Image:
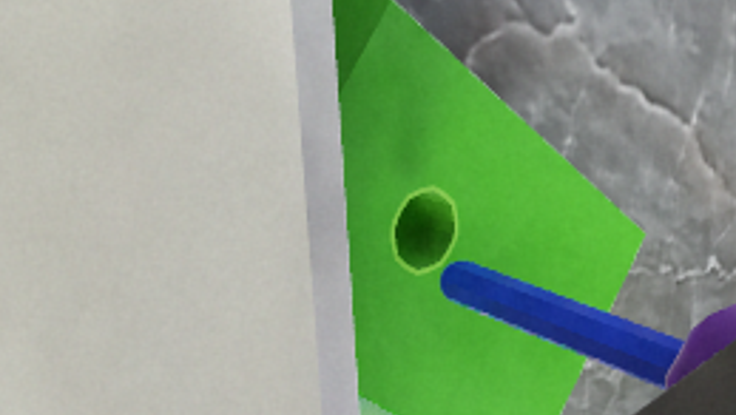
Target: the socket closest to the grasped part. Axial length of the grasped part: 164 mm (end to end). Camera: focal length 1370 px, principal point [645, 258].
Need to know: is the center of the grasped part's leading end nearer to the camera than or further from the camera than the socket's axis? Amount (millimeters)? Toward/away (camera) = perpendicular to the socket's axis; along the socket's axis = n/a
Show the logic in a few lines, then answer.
Leading end at [449, 277], socket at [425, 230]
Gap along the axis ≈ 10.6 mm
Pushed straight in, it lands at [390, 259]
Its miss has a component of 25.7 px nearer to the camera
Scale that way ≈ 6.1 px/mm
Offset = 25.7 / 6.1 = 4.2 mm
Answer: 4.2 mm nearer

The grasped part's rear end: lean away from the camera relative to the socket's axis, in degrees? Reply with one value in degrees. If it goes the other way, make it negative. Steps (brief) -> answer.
Leading end at [449, 277]
30 mm back along its center line: [616, 342]
If it were straight, that would be at [647, 335]
The difference has a component of 24.8 px nearer to the camera
At about 5.97 px/mm, that's 24.8 / 5.97 = 4.2 mm
Its rear end leans asin(4.2 / 30) = 8° that way, so its leading end points further from the camera
Answer: -8
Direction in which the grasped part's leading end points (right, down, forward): [-0.66, -0.21, 0.72]
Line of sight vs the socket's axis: 43°
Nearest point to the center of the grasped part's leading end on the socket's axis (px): [484, 246]
